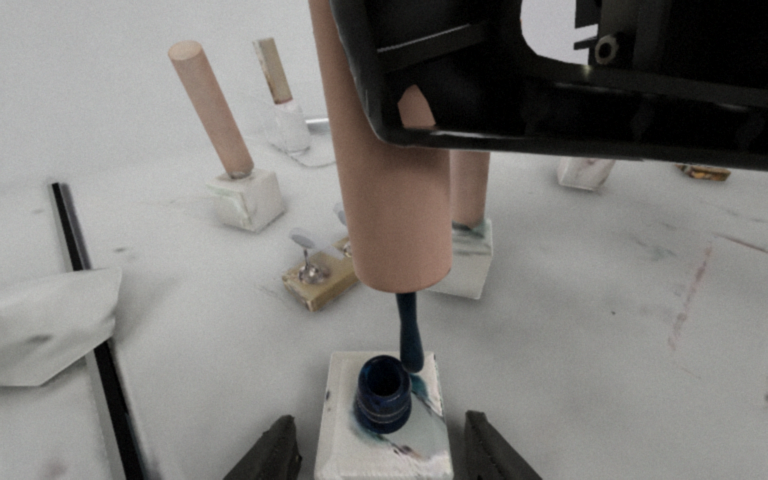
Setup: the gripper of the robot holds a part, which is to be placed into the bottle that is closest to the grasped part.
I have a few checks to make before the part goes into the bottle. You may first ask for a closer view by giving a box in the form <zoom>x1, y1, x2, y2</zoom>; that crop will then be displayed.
<zoom>320, 240, 500, 420</zoom>
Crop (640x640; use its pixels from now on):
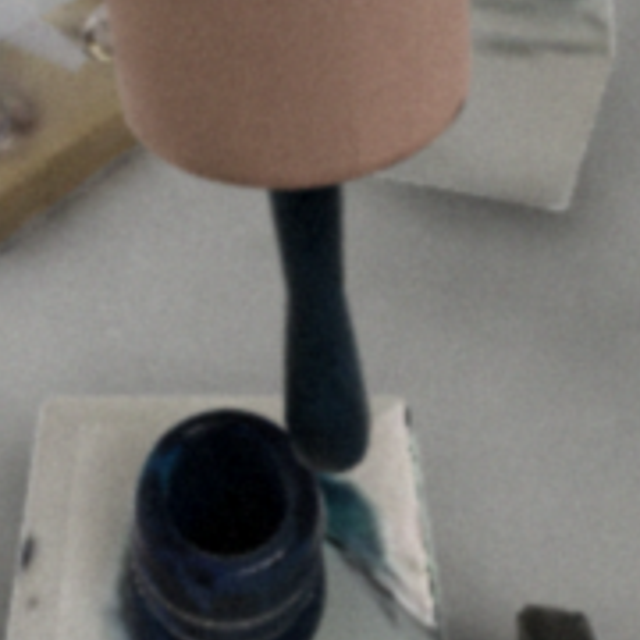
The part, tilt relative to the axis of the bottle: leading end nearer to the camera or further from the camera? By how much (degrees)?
9 degrees nearer
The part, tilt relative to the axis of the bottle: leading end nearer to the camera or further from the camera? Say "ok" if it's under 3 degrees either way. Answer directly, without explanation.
nearer
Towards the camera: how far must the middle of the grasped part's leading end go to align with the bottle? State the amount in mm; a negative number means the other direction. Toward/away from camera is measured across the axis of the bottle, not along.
-0.7
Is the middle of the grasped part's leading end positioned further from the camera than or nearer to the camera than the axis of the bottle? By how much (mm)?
0.7 mm nearer
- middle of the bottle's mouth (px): (227, 487)
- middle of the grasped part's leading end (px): (331, 453)
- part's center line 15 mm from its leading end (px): (311, 250)
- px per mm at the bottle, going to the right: 16.4
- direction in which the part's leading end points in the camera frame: [0.11, 0.87, 0.47]
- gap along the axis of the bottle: 6.5 mm
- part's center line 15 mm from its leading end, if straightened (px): (352, 291)
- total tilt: 12 degrees
